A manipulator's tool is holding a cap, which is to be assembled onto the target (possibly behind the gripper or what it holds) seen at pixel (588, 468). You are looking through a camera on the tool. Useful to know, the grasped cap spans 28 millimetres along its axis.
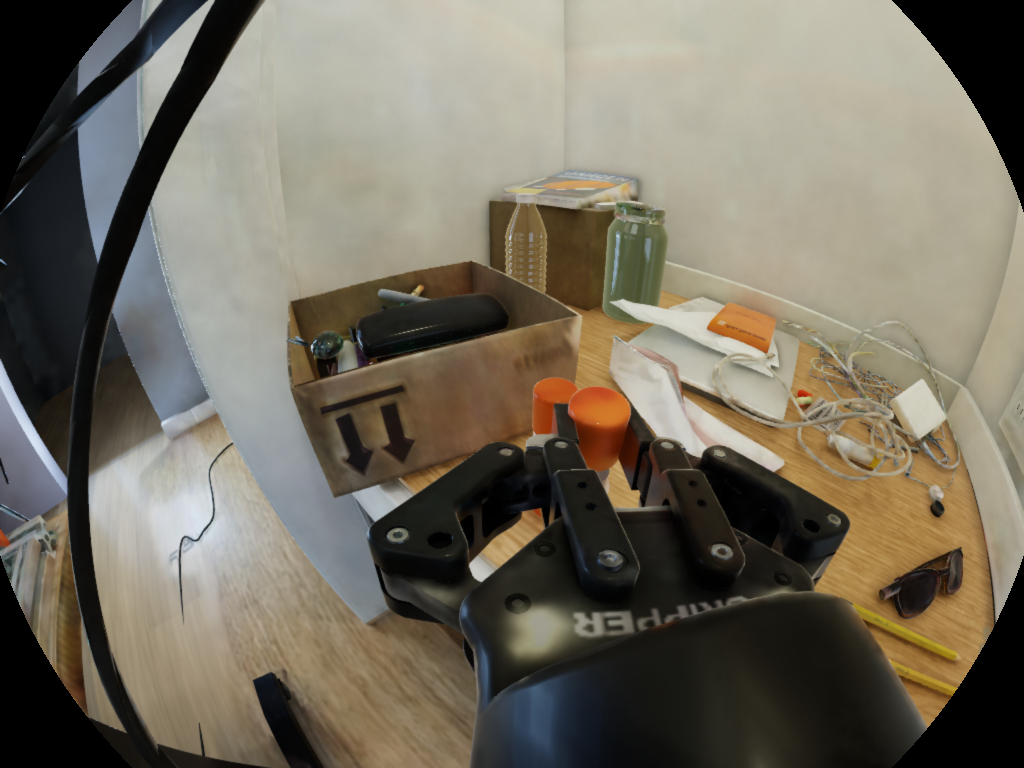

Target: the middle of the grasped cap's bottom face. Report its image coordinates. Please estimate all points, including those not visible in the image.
(591, 449)
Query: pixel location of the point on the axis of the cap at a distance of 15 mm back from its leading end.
(596, 426)
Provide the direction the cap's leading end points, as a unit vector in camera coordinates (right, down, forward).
[0.00, 0.79, 0.62]
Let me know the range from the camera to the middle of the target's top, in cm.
18.8 cm
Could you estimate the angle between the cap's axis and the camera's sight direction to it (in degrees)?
43.1 degrees
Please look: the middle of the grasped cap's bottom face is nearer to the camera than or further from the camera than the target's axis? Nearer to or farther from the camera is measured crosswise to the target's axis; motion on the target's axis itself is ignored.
nearer
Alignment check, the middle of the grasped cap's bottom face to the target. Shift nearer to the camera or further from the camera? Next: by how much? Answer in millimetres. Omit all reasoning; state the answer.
further, 4.7 mm
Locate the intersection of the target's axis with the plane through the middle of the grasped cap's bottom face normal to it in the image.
(593, 443)
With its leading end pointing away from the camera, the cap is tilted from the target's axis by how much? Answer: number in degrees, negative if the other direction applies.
+4.2
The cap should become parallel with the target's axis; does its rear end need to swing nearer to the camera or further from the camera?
further
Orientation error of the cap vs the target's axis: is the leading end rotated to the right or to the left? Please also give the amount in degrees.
left, 1.8 degrees
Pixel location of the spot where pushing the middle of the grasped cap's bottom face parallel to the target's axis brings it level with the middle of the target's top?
(586, 474)
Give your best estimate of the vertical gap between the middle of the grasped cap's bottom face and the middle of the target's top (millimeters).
16.9 mm
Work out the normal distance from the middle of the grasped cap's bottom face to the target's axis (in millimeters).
4.7 mm
